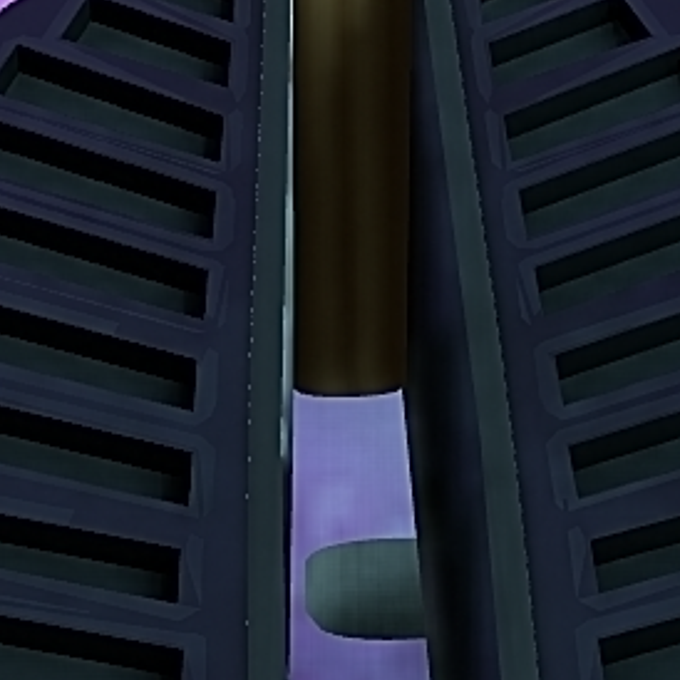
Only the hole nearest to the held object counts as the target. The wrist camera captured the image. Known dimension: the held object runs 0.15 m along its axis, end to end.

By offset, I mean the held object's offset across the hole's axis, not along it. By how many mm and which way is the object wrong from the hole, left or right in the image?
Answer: 2.9 mm left

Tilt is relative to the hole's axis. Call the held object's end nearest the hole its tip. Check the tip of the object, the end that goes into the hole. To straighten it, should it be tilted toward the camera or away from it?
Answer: Away from it

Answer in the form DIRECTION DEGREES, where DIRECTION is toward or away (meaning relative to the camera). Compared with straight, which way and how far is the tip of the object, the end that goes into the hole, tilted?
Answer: toward 4

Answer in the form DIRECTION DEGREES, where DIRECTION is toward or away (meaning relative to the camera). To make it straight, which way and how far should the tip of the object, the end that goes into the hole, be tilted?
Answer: away 4
